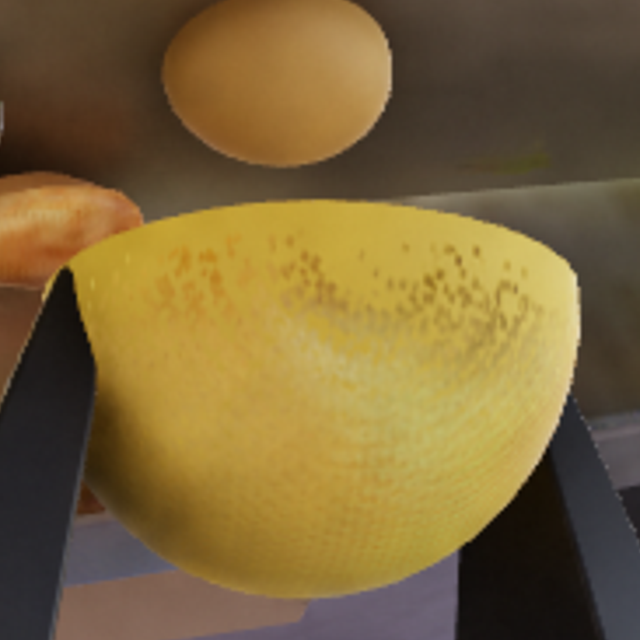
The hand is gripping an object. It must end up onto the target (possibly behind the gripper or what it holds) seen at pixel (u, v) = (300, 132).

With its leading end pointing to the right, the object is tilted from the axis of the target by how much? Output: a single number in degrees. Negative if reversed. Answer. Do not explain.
+16.6

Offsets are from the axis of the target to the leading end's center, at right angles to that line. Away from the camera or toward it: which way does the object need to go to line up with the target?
away

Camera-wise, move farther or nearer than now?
Farther

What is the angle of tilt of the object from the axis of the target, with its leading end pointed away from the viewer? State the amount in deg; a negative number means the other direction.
-9.8

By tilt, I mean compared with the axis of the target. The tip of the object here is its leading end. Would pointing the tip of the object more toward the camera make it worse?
Yes
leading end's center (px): (312, 320)
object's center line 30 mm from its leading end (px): (303, 595)
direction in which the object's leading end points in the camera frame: [0.06, -0.93, 0.36]
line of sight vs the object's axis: 69.8°
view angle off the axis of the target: 49.3°
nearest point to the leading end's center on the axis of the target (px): (365, 335)
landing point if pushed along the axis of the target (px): (251, 111)
